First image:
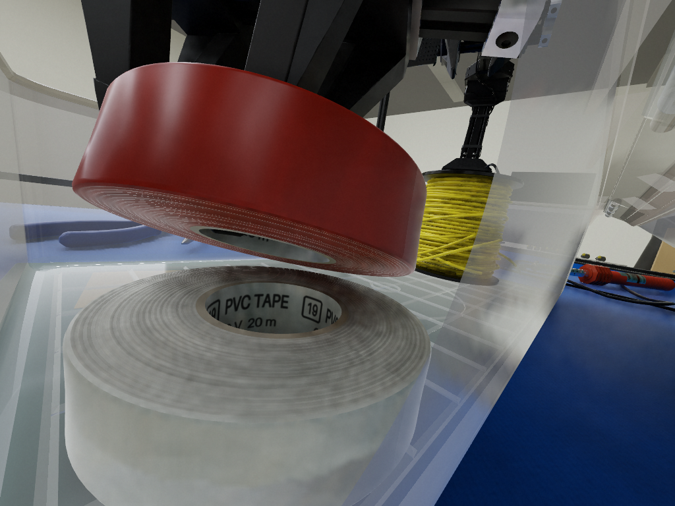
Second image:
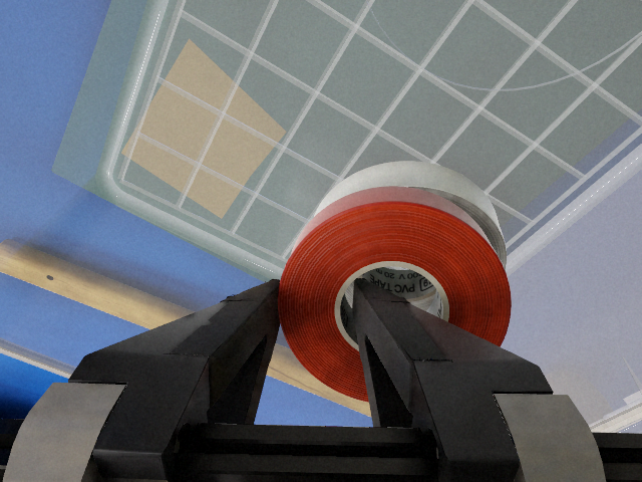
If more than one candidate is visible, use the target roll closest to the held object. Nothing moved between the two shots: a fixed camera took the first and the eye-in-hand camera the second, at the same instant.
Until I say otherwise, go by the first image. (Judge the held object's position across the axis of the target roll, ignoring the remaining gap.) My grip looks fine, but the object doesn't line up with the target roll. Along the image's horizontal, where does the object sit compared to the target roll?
To the left of it.
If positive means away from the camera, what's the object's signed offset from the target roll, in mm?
+5.0 mm
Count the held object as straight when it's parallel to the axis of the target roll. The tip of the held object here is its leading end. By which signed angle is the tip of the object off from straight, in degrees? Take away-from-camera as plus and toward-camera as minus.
-17°
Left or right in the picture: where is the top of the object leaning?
Right
